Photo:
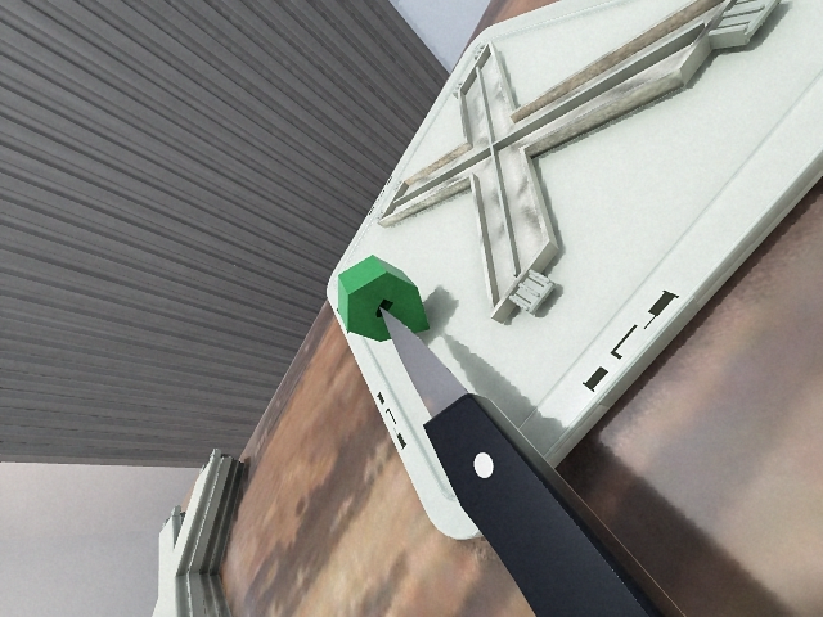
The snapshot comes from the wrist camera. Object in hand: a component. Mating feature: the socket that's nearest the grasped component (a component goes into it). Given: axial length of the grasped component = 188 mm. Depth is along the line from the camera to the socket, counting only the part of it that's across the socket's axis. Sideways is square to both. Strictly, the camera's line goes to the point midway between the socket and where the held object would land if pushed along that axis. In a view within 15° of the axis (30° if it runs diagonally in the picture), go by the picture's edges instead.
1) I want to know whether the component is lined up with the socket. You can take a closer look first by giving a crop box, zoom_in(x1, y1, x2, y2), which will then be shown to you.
zoom_in(330, 270, 460, 400)
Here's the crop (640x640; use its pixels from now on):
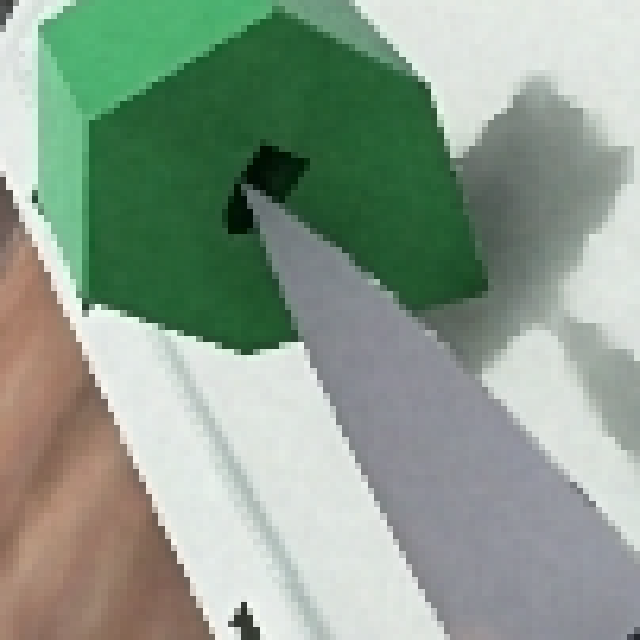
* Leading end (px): [245, 184]
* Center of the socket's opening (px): [259, 194]
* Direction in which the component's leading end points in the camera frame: [-0.41, -0.49, 0.77]
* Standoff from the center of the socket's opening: 0.4 mm
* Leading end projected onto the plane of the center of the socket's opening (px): [243, 181]
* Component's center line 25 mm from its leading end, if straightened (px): [337, 328]
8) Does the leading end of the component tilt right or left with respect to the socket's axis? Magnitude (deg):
1° left
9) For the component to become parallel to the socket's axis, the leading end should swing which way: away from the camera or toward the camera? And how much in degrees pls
1° toward
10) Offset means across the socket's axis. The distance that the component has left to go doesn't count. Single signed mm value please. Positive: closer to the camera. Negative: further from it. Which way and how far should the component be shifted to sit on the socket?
-2.4
